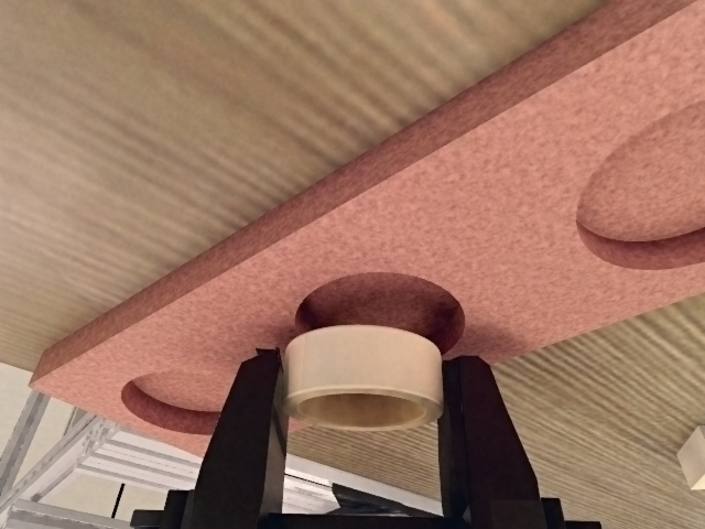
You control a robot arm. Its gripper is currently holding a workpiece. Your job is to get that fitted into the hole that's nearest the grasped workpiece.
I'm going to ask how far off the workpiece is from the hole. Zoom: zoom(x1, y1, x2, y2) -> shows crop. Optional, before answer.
zoom(250, 160, 560, 470)
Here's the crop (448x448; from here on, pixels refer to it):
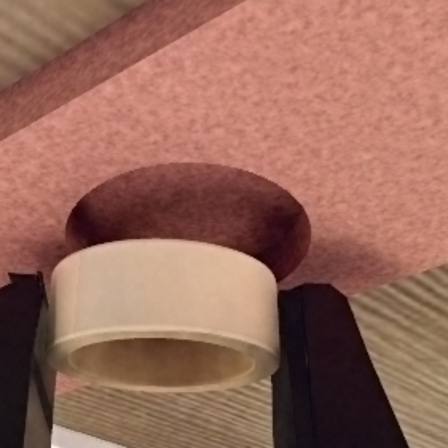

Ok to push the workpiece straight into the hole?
Not yet. Tilt the workpiece's rear end 11° to the near side, pivoting on its leading end. Move the workpiece 4.4 mm right and 4.5 mm to the near side. Then slide it straight in.

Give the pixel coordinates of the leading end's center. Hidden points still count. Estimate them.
(163, 282)

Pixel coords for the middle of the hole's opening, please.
(187, 242)

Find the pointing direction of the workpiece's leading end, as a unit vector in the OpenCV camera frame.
[0.03, -0.86, 0.50]

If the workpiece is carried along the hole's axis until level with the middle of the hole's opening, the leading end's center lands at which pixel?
(163, 256)
